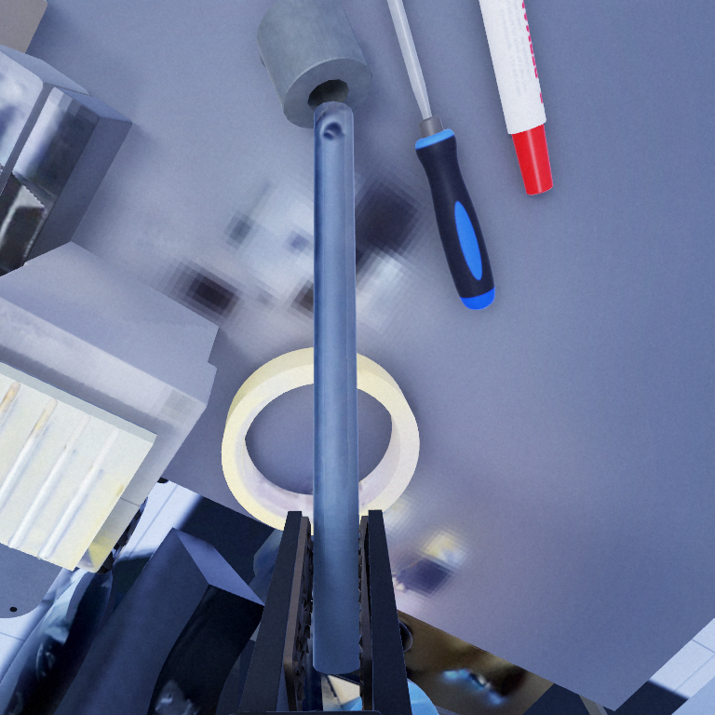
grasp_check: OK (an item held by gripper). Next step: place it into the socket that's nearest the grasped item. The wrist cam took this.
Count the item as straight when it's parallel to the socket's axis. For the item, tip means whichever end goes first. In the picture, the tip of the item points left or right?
right

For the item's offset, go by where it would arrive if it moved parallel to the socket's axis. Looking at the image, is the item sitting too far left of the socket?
Yes

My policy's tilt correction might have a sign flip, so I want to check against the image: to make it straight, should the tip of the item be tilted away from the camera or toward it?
The tip should be tilted toward the camera.
